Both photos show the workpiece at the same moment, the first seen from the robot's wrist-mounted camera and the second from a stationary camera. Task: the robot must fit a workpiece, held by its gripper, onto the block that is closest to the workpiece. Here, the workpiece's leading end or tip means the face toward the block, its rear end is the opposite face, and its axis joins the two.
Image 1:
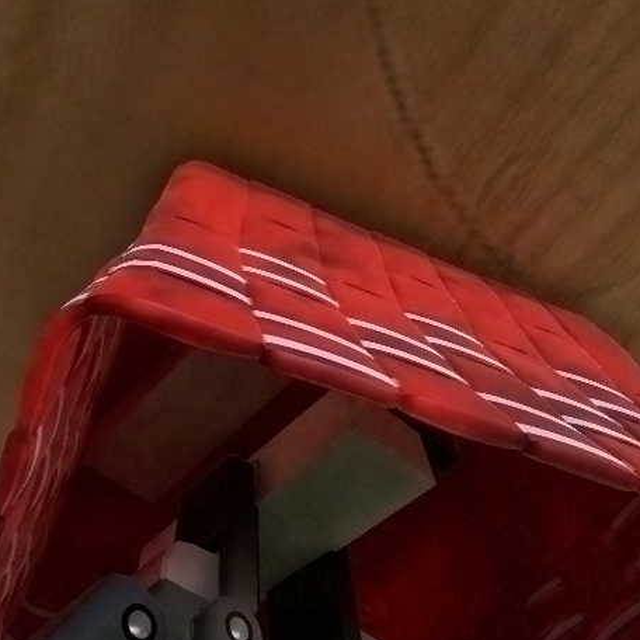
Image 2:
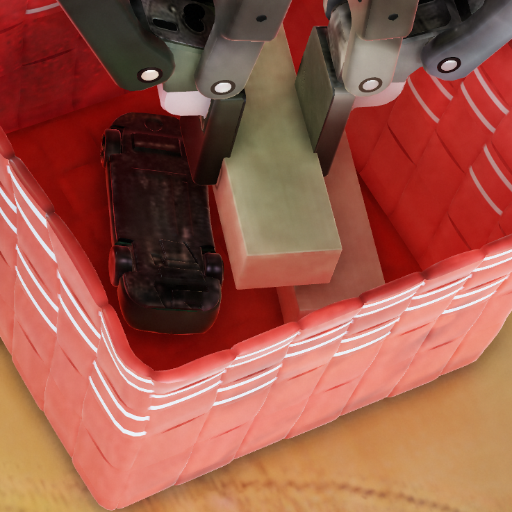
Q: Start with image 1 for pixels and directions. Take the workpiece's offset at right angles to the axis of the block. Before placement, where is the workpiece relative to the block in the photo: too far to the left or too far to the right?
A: It's too far to the right.
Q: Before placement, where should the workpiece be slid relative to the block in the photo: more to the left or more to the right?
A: It should be slid more to the left.
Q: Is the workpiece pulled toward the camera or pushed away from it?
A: pushed
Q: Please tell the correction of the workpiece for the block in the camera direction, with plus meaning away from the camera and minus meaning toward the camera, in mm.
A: -10.6 mm
